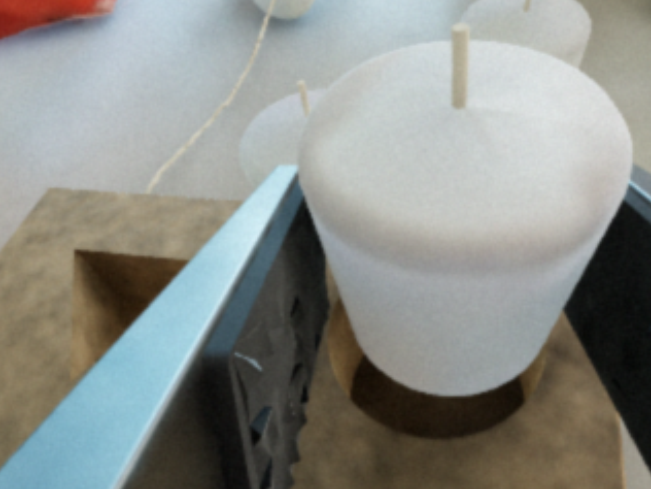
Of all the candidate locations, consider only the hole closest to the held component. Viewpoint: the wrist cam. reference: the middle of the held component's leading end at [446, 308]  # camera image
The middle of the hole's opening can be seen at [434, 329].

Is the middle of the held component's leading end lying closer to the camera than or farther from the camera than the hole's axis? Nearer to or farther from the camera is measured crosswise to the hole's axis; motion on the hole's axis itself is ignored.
Farther
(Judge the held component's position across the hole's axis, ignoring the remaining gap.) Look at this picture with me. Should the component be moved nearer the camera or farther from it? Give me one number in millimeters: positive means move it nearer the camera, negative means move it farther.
+2.8 mm
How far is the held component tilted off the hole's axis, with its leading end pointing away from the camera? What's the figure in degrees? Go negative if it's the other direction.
-1
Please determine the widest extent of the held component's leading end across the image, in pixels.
194 px
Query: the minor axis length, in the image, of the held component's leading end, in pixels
164 px
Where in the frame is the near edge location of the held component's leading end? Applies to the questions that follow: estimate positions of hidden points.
[447, 399]
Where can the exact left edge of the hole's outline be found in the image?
[328, 326]
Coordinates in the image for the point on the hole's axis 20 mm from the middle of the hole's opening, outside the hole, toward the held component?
[433, 261]
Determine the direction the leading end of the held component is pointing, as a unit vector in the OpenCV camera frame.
[0.08, 0.61, 0.79]
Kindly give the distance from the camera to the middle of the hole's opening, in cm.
9.1 cm
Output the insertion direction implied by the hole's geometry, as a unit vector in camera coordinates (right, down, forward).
[0.11, 0.60, 0.79]
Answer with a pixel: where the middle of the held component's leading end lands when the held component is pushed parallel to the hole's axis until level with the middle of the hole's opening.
[446, 315]
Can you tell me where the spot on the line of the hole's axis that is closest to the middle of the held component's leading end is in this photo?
[434, 321]
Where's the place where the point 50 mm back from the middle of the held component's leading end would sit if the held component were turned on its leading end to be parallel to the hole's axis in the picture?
[453, 37]
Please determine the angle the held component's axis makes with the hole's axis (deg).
1°
